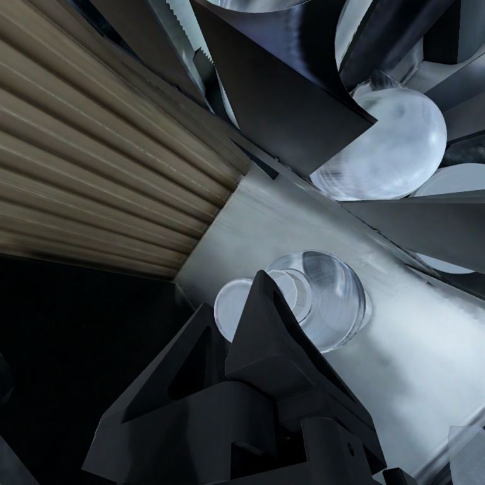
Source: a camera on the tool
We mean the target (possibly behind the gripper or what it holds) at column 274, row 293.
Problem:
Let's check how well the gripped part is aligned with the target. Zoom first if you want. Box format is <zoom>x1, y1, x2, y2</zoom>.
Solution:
<zoom>190, 260, 330, 400</zoom>
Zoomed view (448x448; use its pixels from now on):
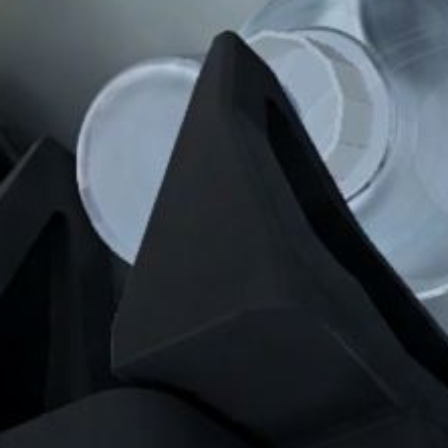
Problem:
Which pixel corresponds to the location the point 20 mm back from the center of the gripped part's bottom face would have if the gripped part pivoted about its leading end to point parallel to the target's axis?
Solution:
(155, 149)
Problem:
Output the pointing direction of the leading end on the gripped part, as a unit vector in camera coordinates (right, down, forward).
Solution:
[0.47, 0.15, 0.87]
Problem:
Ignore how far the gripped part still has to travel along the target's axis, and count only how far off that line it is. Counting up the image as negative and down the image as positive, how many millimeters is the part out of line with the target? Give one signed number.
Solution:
+11.6 mm
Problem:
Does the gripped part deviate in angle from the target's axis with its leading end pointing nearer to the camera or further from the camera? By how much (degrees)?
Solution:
Further, 7°
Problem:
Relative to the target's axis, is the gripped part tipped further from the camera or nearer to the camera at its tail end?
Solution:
Nearer
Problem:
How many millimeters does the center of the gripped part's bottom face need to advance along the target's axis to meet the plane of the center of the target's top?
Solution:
23.7 mm
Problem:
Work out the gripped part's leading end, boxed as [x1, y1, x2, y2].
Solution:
[122, 49, 312, 265]
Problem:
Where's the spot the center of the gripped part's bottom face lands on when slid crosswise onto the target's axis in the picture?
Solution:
(216, 97)
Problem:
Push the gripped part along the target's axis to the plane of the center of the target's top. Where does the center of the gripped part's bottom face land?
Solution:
(266, 160)
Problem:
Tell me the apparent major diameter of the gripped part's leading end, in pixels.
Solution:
216 px
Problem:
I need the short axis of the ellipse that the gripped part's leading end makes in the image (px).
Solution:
189 px
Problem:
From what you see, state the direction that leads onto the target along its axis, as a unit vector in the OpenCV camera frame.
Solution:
[0.57, 0.25, 0.78]
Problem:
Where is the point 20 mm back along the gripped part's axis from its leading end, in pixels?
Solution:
(165, 162)
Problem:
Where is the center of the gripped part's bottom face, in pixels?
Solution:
(211, 155)
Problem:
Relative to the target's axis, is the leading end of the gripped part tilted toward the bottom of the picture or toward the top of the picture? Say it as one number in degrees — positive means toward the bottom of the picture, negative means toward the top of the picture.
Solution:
-6
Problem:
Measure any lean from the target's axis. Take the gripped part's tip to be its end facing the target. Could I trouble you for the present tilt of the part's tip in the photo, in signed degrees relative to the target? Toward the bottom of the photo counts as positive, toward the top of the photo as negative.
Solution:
-6°
